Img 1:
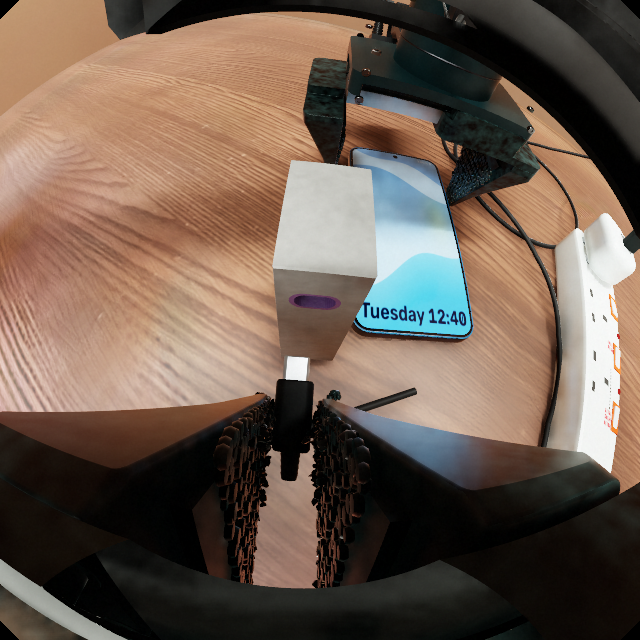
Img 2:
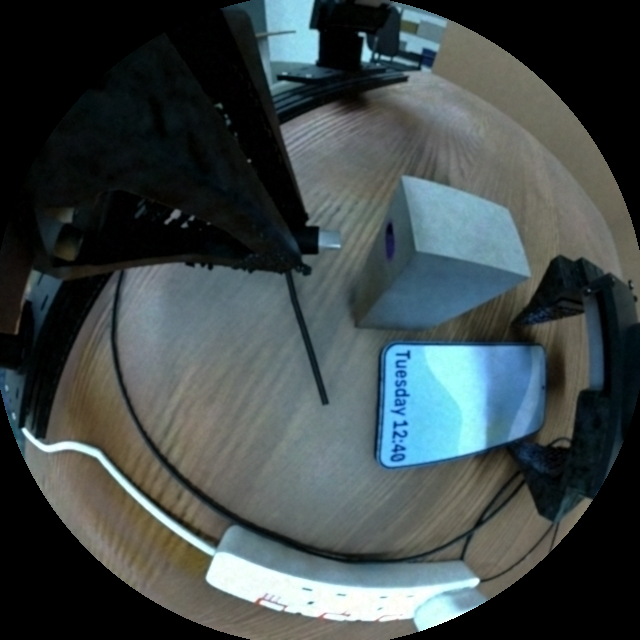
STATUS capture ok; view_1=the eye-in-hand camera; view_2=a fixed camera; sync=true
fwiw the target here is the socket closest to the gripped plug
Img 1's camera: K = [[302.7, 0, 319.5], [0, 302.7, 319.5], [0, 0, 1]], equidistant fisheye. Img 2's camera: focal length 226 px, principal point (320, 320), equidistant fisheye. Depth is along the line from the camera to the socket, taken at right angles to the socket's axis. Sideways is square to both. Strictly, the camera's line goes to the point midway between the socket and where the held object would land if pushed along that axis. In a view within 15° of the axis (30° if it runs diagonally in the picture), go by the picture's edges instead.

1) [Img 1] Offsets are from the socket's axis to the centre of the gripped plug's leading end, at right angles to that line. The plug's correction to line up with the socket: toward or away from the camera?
Toward
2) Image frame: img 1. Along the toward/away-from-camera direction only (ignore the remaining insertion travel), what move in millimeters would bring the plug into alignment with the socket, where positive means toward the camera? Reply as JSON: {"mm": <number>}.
{"mm": 8.6}
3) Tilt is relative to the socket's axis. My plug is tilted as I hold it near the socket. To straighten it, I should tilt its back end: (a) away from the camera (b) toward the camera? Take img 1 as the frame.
b
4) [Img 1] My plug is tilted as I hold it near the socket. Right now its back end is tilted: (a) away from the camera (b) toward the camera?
a
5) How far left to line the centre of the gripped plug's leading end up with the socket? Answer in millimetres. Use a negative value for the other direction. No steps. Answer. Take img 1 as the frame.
-4.1
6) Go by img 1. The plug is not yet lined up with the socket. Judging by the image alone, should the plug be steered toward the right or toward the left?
Toward the right
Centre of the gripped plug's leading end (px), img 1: (297, 356)
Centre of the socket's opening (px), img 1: (314, 302)
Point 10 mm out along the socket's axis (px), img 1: (312, 332)
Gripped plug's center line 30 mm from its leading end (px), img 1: (290, 451)
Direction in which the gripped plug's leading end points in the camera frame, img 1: [0.06, -0.96, 0.29]
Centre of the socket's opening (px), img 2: (389, 240)
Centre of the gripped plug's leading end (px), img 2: (340, 240)
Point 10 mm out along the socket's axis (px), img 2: (359, 236)
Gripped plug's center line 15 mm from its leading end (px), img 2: (299, 240)
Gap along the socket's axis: 15.3 mm
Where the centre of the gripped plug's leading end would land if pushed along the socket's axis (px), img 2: (381, 244)
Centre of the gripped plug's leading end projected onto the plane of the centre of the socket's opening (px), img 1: (301, 312)
